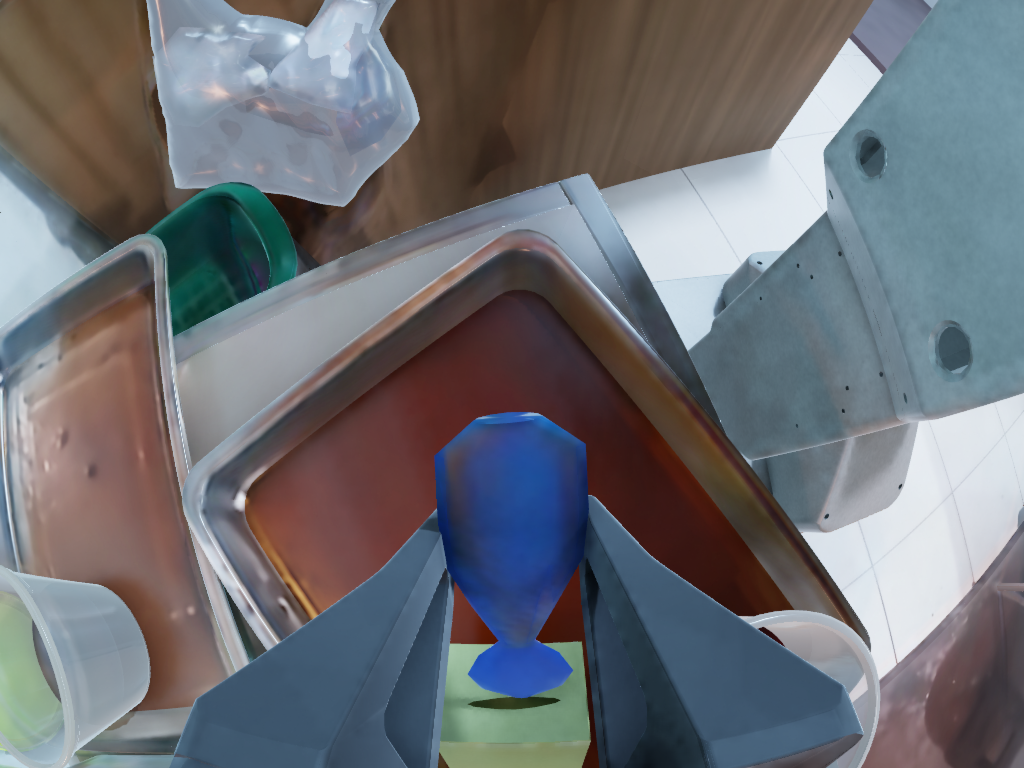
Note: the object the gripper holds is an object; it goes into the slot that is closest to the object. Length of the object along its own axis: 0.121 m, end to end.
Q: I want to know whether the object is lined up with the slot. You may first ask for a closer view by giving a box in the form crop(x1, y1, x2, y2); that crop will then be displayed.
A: crop(310, 378, 700, 768)
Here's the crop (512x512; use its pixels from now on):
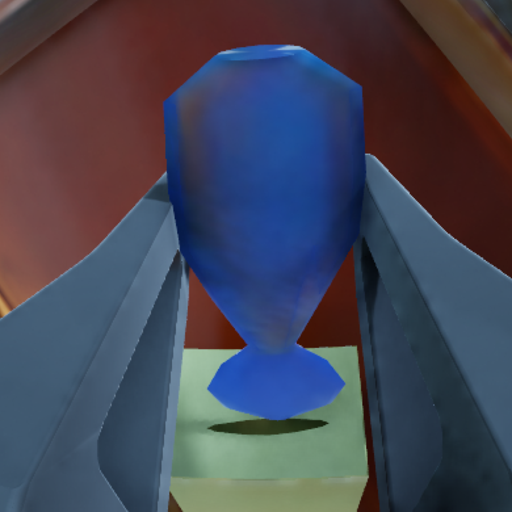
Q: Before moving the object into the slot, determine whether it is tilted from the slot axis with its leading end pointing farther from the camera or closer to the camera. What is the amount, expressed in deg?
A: farther, 2 degrees
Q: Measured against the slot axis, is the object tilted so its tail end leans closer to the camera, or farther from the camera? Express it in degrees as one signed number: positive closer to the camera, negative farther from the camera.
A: 2
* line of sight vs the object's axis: 21 degrees
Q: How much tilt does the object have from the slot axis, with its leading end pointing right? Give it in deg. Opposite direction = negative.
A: 0
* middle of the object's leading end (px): [277, 415]
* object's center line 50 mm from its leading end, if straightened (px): [272, 326]
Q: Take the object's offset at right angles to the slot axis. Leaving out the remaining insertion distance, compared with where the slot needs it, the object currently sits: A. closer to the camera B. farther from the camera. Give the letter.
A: A
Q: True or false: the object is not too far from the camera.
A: True
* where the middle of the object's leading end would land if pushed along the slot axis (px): [279, 435]
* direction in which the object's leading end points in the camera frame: [0.03, 0.84, 0.54]
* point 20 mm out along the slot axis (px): [265, 401]
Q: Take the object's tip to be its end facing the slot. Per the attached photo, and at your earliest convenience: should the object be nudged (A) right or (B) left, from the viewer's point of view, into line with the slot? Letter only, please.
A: B
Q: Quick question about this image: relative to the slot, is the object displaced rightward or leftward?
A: It's displaced rightward.
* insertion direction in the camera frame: [0.04, 0.85, 0.52]
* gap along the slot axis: 16.7 mm
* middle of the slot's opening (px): [268, 426]
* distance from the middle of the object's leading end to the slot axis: 4.4 mm
